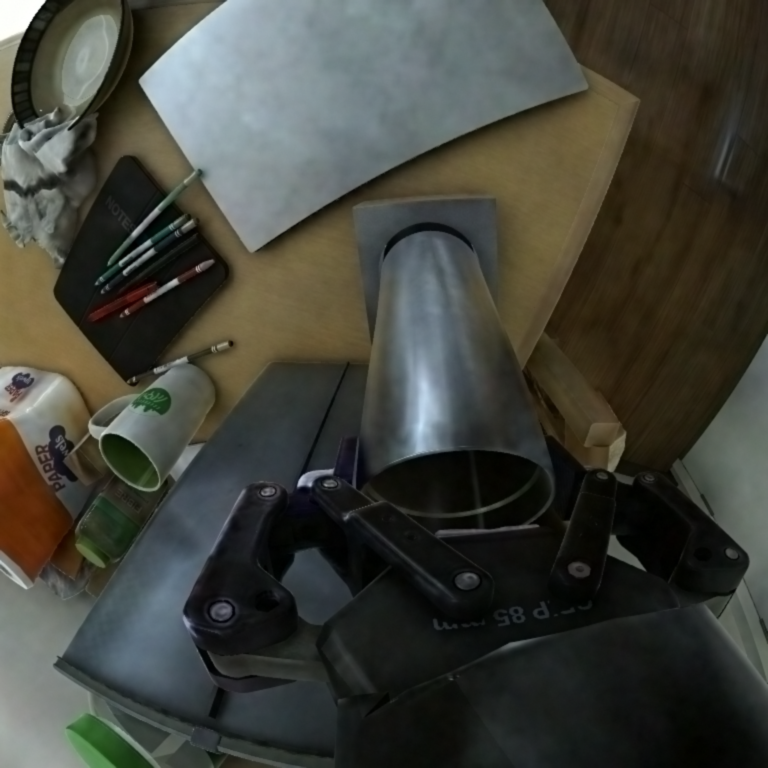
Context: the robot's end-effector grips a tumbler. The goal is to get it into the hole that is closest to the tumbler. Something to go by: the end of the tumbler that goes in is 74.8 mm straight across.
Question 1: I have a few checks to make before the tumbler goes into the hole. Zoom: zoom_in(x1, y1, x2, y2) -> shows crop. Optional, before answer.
zoom_in(150, 170, 590, 610)
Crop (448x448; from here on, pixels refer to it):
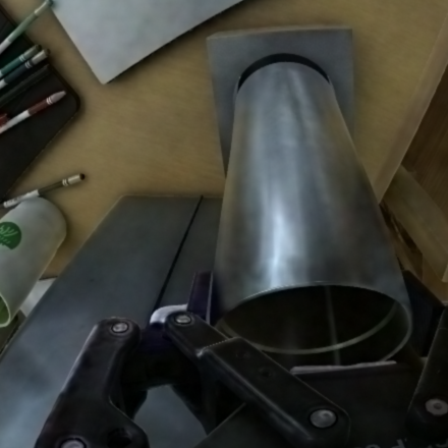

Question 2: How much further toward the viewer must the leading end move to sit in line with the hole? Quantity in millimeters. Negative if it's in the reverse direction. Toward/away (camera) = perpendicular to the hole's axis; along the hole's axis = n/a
-0.2

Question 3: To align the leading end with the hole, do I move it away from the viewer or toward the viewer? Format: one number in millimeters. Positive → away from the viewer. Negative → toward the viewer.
0.2

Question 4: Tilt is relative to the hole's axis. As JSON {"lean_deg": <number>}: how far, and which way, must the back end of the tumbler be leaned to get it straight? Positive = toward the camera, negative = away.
{"lean_deg": 12}

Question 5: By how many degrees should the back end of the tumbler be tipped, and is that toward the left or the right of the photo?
3°, toward the left.

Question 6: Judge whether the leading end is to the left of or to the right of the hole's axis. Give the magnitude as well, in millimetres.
0.8 mm right

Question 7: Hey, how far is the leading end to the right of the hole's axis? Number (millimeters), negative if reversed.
0.8

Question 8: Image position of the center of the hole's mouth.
(284,104)

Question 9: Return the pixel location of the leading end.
(285,107)

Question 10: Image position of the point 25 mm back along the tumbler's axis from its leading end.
(287,123)

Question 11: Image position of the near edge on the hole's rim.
(282,53)

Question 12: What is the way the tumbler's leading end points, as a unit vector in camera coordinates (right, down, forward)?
[0.04, -0.69, 0.72]

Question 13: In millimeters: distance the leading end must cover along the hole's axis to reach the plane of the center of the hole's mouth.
Can't tell exactly at this size: probably 0 to 26 mm. A closer look would help.

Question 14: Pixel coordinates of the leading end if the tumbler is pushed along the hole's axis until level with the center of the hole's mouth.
(285,103)

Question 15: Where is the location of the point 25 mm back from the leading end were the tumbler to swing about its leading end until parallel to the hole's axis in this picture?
(285,117)

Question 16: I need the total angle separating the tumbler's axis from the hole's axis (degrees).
12
